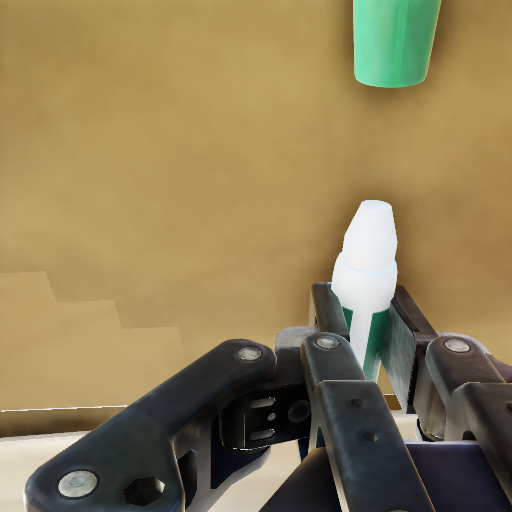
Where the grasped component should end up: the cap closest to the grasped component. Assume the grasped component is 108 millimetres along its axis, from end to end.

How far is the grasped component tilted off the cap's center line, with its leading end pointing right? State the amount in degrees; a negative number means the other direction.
+4
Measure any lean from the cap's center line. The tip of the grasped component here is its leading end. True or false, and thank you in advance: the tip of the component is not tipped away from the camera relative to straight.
False
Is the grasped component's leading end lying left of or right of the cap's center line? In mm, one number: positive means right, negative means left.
-0.6
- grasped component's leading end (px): [376, 205]
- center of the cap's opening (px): [390, 76]
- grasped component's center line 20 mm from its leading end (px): [365, 270]
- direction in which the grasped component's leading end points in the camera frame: [0.06, -0.89, -0.45]
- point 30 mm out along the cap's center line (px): [380, 191]
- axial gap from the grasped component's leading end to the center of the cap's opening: 34.5 mm
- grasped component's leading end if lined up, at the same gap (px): [378, 206]
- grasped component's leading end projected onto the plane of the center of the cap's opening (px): [387, 75]
